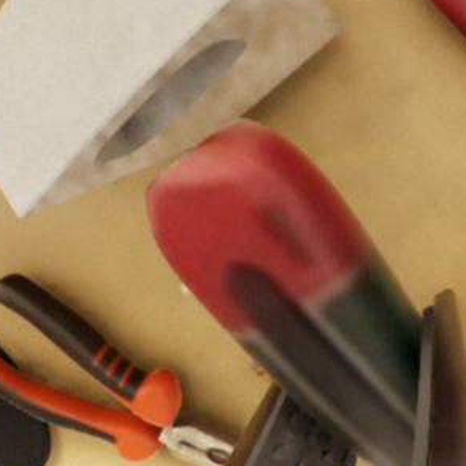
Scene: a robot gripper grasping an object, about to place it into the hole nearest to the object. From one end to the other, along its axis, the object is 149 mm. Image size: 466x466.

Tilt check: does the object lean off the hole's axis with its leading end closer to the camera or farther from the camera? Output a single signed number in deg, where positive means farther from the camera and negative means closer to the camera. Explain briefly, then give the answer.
Leading end at (191, 151)
50 mm back along its center line: (363, 363)
If it were straight, that would be at (368, 373)
The difference has a component of 10.2 px farther from the camera
At about 2.43 px/mm, that's 10.2 / 2.43 = 4.2 mm
Its tail end leans asin(4.2 / 50) = 5° that way, so its leading end points closer to the camera
Answer: -5

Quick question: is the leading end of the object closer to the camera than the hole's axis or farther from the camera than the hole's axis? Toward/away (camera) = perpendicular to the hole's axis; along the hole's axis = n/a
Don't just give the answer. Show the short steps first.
Leading end at (191, 151), hole at (168, 104)
Gap along the axis ≈ 9.5 mm
Pushed straight in, it lands at (157, 107)
Its miss has a component of 4.7 px closer to the camera
Scale that way ≈ 1.43 px/mm
Offset = 4.7 / 1.43 = 3.3 mm
Answer: Closer

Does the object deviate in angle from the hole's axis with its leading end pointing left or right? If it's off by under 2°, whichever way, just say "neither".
neither

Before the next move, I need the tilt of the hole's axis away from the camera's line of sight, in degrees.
76

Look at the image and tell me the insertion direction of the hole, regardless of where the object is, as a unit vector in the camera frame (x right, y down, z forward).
[-0.61, -0.79, 0.09]

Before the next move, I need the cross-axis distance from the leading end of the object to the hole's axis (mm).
3.7
